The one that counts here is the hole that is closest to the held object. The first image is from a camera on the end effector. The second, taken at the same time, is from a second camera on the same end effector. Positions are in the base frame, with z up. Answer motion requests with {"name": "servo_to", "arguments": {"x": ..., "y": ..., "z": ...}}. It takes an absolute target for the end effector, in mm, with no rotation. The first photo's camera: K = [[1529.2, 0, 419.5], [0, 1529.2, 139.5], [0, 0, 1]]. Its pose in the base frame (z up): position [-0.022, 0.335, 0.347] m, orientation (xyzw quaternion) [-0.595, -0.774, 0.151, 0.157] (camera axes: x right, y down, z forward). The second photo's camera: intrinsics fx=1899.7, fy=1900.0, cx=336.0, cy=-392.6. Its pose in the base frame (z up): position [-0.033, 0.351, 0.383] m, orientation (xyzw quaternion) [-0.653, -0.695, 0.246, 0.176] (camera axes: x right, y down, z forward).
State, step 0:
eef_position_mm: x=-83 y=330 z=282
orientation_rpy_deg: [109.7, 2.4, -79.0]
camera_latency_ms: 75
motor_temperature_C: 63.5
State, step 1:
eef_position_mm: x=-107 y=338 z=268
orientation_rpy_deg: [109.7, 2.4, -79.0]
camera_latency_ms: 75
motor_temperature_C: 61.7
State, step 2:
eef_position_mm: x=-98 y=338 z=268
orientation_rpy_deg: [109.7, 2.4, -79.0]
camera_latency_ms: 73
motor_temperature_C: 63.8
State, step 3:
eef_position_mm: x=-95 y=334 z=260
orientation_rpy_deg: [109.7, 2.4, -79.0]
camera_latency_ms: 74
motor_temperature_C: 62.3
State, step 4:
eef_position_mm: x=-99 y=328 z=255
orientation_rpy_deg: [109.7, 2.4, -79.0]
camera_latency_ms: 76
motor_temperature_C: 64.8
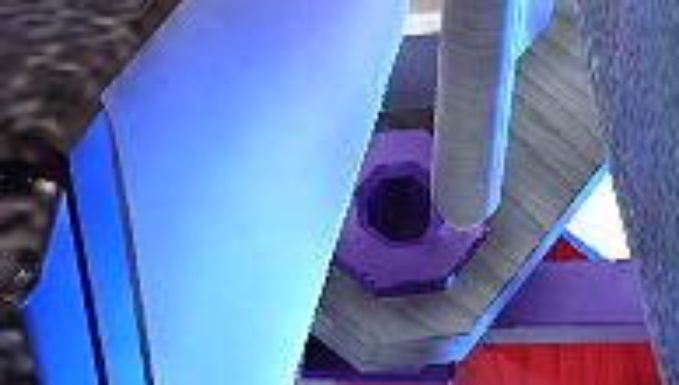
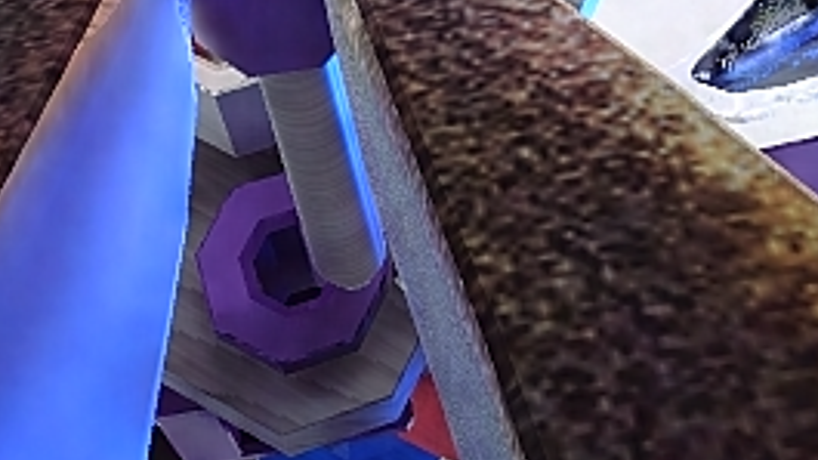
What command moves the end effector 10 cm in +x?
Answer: {"name": "servo_to", "arguments": {"x": 1, "y": 328, "z": 255}}
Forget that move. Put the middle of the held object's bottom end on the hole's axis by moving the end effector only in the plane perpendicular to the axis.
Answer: {"name": "servo_to", "arguments": {"x": -101, "y": 321, "z": 255}}
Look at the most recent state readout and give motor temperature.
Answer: 64.8 C
